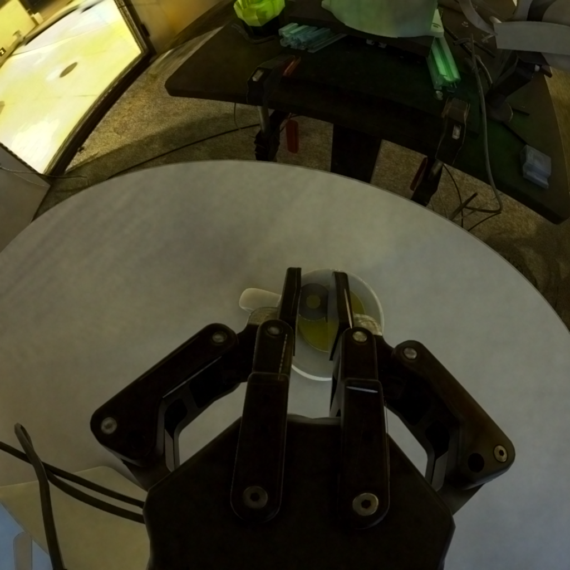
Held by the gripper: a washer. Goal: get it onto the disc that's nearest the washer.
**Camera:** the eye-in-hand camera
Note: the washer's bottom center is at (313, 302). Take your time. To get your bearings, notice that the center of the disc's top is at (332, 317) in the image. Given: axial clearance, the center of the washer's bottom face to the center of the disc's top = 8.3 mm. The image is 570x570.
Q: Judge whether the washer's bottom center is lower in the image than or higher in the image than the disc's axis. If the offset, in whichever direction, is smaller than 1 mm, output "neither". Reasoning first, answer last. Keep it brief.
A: Bottom at (313, 302), disc at (332, 317)
Gap along the axis ≈ 8.3 mm
Pushed straight on, it lands at (313, 305)
Its miss has a component of 12.7 px toward the top of the picture
Scale that way ≈ 1.87 px/mm
Offset = 12.7 / 1.87 = 6.8 mm
Answer: higher

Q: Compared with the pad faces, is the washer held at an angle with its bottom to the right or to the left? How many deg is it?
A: Unclear from this view: probably between 42° left and 16° right. I'd look again from closer, or from another side.

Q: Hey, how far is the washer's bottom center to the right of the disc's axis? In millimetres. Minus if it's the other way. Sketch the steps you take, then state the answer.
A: Bottom at (313, 302), disc at (332, 317)
Gap along the axis ≈ 8.3 mm
Pushed straight on, it lands at (313, 305)
Its miss has a component of 18.5 px to the left
Scale that way ≈ 1.89 px/mm
Offset = 18.5 / 1.89 = 9.8 mm
Answer: -9.8

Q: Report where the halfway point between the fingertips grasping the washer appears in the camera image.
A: (315, 284)

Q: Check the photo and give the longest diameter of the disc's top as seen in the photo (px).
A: 68 px

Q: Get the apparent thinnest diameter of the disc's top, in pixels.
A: 67 px

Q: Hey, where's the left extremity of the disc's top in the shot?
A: (297, 318)

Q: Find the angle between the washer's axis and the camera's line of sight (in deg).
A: 10°

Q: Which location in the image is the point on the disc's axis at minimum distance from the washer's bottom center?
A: (332, 315)
